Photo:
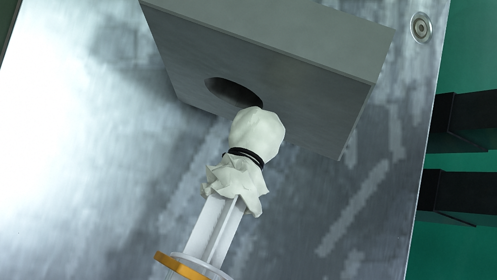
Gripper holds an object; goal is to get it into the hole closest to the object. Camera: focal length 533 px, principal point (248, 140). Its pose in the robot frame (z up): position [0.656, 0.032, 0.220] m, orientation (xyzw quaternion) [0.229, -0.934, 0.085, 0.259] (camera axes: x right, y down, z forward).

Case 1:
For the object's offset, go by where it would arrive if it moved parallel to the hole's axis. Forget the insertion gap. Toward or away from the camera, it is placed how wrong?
Too much toward the camera

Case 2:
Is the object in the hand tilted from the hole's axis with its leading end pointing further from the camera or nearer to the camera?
further

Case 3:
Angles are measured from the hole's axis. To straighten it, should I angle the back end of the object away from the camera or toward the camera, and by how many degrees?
Away from the camera, 7 degrees

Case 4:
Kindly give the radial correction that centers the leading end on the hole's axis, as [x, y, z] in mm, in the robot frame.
[8.4, 0.0, -14.6]

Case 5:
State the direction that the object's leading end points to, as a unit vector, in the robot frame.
[-0.07, -0.99, -0.11]

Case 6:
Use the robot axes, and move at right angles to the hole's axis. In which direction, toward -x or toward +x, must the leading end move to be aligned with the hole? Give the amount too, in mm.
8.4 mm +x
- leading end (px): (266, 114)
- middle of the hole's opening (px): (234, 94)
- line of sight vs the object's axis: 63°
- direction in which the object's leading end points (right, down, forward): [0.37, -0.84, 0.40]
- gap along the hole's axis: 5.4 mm
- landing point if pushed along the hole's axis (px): (271, 102)
